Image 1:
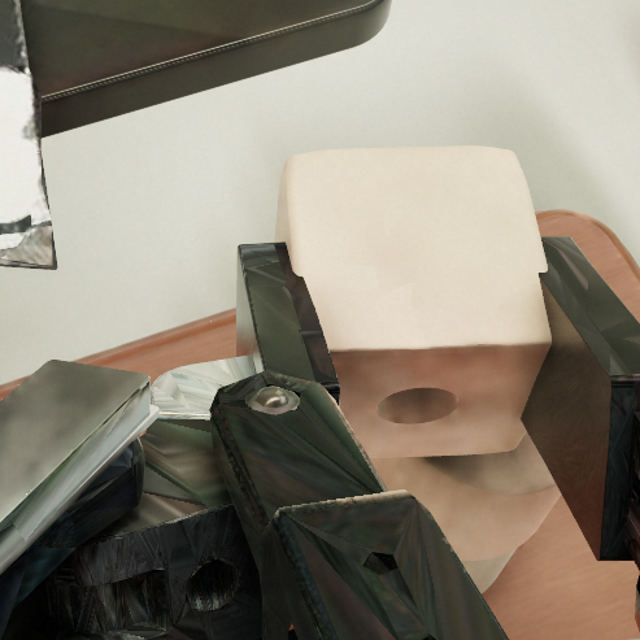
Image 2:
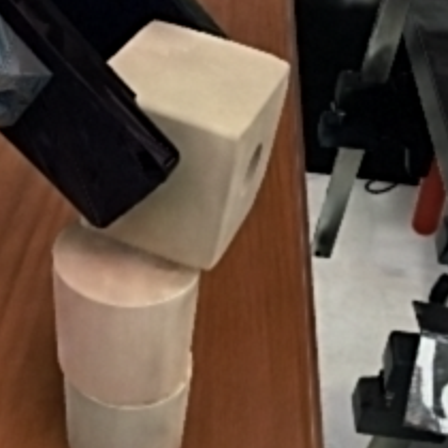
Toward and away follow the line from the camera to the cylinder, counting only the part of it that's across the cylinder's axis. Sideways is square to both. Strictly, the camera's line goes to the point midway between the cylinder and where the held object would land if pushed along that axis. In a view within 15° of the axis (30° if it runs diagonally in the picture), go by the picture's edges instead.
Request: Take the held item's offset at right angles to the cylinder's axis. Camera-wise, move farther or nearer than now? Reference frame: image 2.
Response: Nearer
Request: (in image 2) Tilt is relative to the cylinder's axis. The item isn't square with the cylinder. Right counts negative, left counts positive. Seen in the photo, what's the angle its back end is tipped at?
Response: -2.1°
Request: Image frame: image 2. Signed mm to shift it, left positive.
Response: 8.1 mm
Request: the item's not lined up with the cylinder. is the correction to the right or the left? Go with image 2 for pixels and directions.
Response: to the left
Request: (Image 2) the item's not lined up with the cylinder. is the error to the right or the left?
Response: to the right
